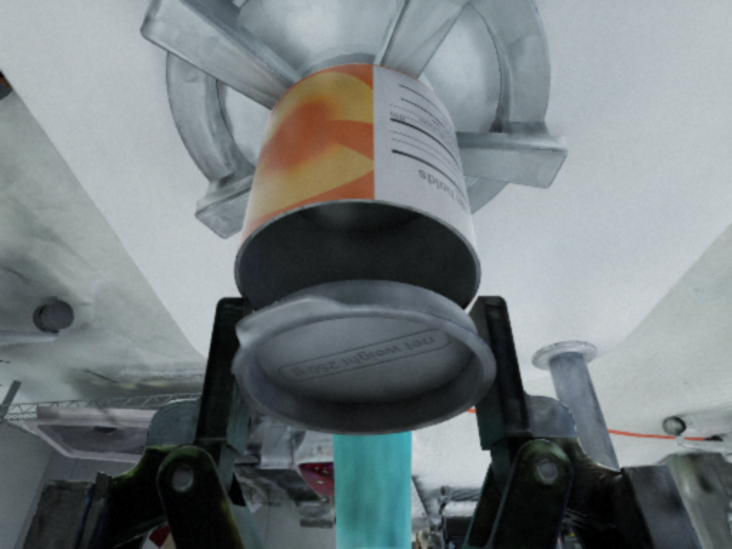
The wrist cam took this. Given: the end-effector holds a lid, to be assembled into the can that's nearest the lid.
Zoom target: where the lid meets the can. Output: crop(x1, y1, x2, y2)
crop(170, 100, 610, 540)
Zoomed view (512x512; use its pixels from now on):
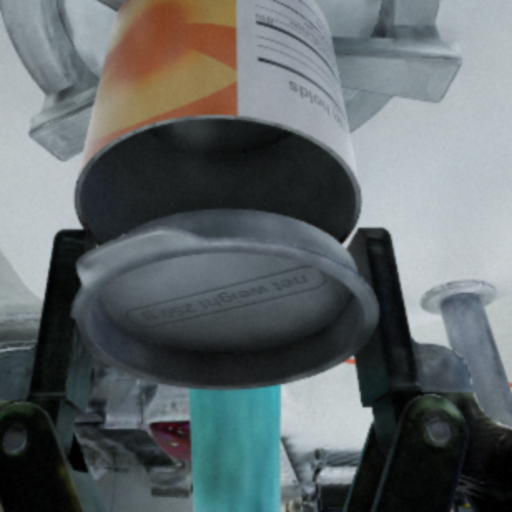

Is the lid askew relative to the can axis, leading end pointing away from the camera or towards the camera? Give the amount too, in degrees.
4.1° away

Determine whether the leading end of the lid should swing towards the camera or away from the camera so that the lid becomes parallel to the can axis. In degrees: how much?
4.1° towards

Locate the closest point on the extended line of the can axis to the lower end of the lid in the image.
(217, 270)

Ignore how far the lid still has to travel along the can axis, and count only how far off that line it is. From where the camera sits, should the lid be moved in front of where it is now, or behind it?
in front

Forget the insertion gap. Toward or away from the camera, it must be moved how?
Toward the camera

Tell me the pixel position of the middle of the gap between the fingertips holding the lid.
(220, 223)

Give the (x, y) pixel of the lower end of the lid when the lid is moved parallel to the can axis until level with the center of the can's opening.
(225, 242)

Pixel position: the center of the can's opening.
(218, 216)

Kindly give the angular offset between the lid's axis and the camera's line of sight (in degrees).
58.9

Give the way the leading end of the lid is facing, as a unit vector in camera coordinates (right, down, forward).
[-0.01, -0.76, 0.66]

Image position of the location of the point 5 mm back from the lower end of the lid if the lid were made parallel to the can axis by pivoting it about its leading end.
(225, 313)

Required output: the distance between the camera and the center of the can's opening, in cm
12.0 cm

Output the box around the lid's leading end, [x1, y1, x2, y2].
[91, 209, 358, 351]

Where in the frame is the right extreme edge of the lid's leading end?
(356, 293)

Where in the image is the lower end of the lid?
(225, 293)
